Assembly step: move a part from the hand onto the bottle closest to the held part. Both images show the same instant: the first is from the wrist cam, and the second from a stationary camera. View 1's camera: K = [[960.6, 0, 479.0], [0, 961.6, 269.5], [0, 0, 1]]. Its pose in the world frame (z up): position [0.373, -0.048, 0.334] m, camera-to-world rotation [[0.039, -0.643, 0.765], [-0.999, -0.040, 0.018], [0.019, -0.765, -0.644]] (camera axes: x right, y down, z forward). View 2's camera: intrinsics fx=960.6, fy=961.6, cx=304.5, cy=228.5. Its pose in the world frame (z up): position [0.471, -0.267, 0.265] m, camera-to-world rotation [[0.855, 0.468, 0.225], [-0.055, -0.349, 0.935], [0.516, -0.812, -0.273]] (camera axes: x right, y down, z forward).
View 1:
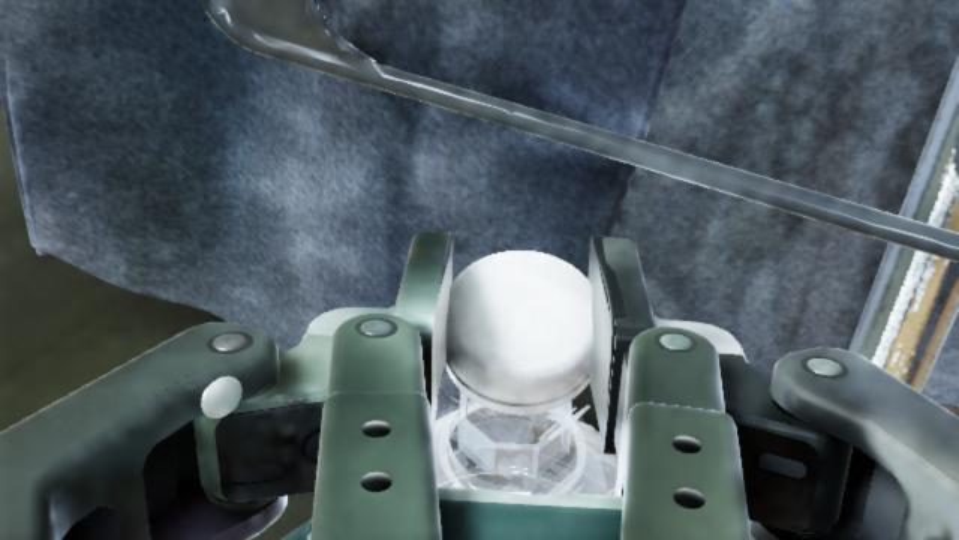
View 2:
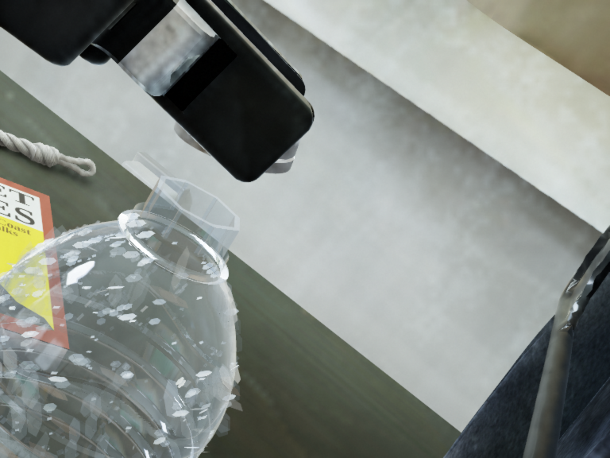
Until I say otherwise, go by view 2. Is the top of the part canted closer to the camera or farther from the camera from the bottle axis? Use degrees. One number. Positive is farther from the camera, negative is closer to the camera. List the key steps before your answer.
Bottom at (232,147)
10 mm back along its center line: (246,107)
If it were straight, that would be at (254,111)
The difference has a component of 0.1 px closer to the camera
At about 0.88 px/mm, that's 0.1 / 0.88 = 0.1 mm
Its top leans asin(0.1 / 10) = 1° that way, so its bottom points farther from the camera
Final answer: -1
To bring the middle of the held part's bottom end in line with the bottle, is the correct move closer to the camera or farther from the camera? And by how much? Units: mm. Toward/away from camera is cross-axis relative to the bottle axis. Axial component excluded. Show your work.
View 2: bottom at (232,147), bottle at (200,202)
View 1: bottom at (520,347), bottle at (515,404)
Let g be the gap along the axis, d the offset away from view 2's camera, and s the offset to the right in view 2
s ≈ -0.1 mm
In view 2 it looks 14.7 mm out along the axis: 0.95 g + 0.31 d = 14.7
In view 1 it looks 0.2 mm across the axis (right is positive): -1.0 d + 0.09 s = 0.2
Solving: g = 15.5 mm, d = -0.2 mm
Final answer: 0.2 mm farther
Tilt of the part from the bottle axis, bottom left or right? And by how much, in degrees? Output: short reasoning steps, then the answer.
Bottom at (232,147)
10 mm back along its center line: (246,107)
If it were straight, that would be at (254,111)
The difference has a component of 8.1 px left
At about 4.43 px/mm, that's 8.1 / 4.43 = 1.8 mm
Its top leans asin(1.8 / 10) = 10° that way, so its bottom points right
Final answer: 10 degrees right
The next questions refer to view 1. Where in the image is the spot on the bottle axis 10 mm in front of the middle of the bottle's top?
(517,368)
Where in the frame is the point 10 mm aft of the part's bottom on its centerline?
(522,314)
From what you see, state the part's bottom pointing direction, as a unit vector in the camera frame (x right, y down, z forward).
[0.00, 0.63, 0.77]
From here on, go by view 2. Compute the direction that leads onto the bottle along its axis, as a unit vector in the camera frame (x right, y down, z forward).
[-0.52, 0.81, 0.27]
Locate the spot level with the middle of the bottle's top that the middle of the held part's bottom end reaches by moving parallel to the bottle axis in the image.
(199,203)
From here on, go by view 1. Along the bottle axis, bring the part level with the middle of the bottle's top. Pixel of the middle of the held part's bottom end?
(516,405)
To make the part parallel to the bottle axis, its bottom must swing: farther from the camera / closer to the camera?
closer
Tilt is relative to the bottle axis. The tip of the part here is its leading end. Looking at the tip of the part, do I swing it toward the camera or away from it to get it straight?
Toward
